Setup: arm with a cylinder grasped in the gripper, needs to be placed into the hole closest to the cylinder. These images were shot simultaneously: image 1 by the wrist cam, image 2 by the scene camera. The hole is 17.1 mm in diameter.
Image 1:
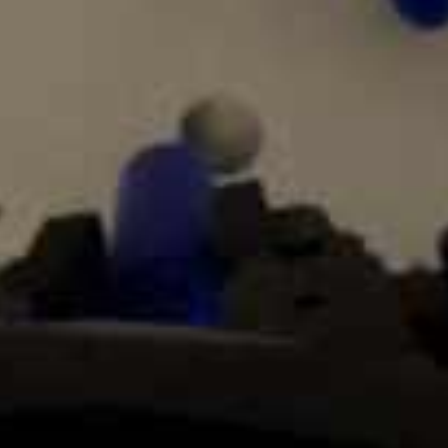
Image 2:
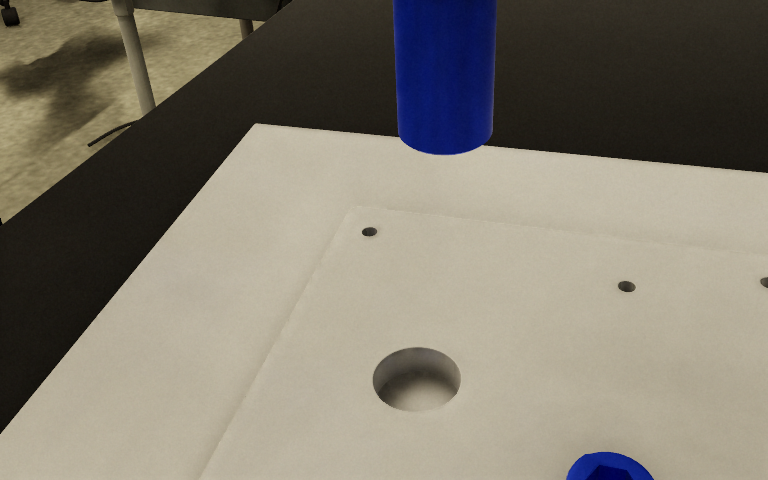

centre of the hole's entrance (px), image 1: (220, 135)
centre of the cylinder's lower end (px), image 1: (167, 190)
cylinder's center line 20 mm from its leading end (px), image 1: (167, 234)
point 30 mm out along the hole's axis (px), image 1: (227, 183)
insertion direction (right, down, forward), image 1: [-0.01, -0.15, 0.99]
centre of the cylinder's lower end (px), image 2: (445, 132)
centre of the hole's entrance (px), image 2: (416, 377)
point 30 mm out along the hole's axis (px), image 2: (410, 258)
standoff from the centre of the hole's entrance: 49 mm
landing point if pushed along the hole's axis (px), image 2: (448, 341)
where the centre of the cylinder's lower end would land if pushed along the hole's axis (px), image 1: (168, 110)
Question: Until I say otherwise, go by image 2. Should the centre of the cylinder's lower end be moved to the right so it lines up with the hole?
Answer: no
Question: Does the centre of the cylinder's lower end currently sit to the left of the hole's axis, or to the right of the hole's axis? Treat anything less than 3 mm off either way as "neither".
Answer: right
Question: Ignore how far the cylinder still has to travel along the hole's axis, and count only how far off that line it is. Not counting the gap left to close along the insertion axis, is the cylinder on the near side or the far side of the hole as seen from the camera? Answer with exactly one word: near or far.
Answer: far
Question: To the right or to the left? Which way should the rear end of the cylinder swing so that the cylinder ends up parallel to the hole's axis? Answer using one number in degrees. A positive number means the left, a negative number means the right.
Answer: 1
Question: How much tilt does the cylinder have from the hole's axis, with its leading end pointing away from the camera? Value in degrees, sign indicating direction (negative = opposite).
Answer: 0
